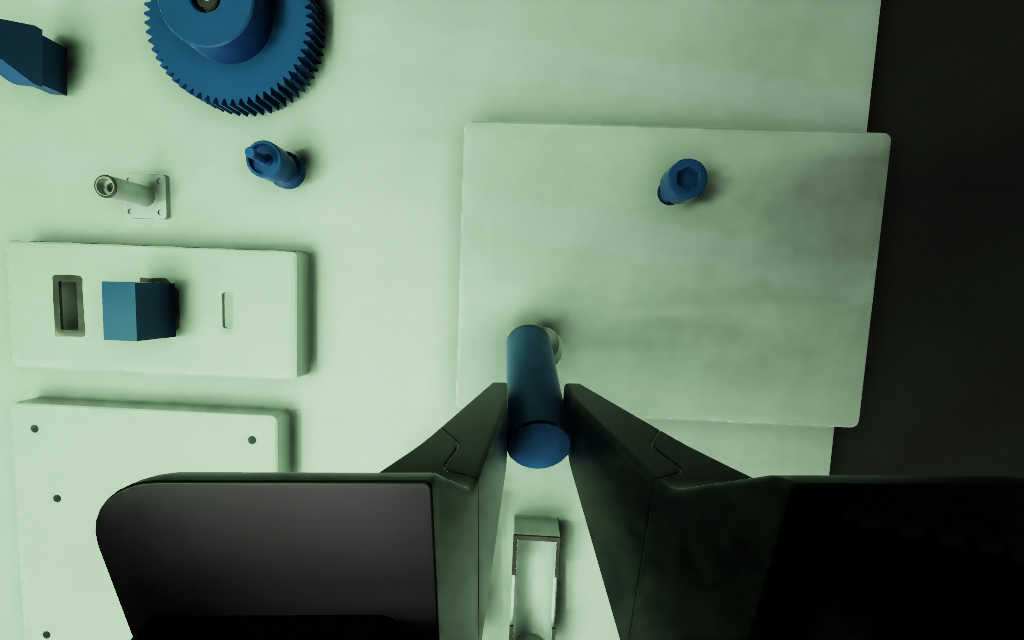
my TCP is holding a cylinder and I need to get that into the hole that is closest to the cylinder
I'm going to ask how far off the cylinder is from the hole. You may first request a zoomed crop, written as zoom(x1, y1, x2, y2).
zoom(450, 260, 650, 460)
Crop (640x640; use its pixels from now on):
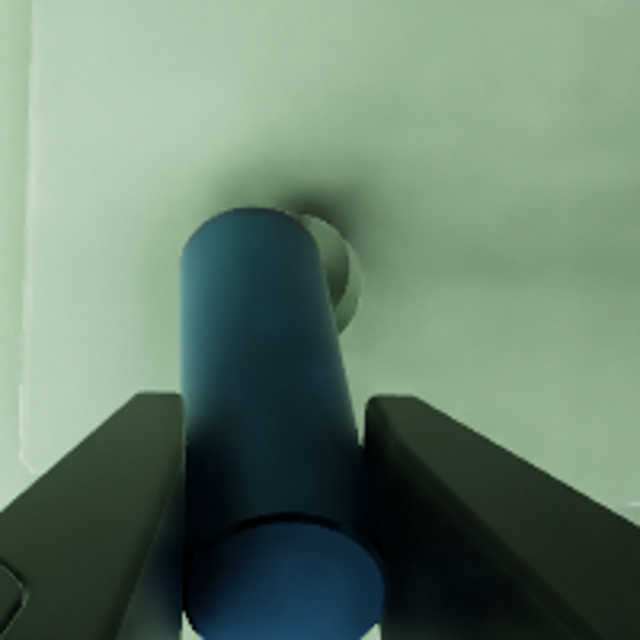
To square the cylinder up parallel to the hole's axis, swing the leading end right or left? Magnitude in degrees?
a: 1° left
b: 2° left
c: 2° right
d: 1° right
c
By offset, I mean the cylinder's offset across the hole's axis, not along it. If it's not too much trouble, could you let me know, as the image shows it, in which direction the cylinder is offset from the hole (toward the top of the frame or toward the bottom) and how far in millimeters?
Toward the top of the frame, 2.6 mm
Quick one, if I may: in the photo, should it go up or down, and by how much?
Down, 2.6 mm
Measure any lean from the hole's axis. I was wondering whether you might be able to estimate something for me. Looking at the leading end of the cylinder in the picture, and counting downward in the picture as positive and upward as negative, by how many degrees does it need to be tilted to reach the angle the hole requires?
+22°
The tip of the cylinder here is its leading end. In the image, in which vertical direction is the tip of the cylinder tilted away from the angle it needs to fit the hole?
Up
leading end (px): [250, 267]
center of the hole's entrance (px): [288, 284]
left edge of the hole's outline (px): [215, 283]
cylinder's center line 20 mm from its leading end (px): [261, 371]
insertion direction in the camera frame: [0.03, -0.08, 1.00]
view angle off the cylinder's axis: 31°
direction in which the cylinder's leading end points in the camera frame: [-0.02, -0.45, 0.89]
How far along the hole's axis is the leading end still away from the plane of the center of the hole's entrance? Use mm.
Hard to tell when looking along the axis: roughly 0 to 11 mm. A side view would settle it.
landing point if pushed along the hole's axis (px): [250, 261]
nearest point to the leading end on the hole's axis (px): [290, 291]
